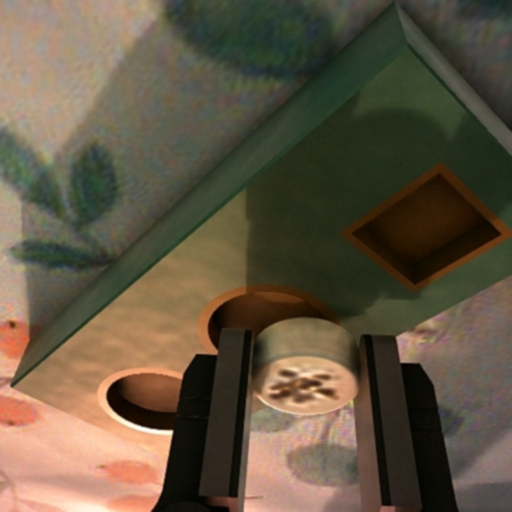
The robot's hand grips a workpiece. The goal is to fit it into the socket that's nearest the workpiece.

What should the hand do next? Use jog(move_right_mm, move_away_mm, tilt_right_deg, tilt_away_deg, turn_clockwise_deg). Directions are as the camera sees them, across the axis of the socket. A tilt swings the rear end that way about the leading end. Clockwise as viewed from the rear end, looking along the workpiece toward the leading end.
jog(-8.5, 0.7, 0, 0, 0)
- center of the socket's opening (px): (268, 333)
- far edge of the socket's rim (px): (268, 369)
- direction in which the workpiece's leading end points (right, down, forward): [0.06, -0.68, 0.73]
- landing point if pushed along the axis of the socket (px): (304, 332)
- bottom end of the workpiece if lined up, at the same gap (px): (267, 349)
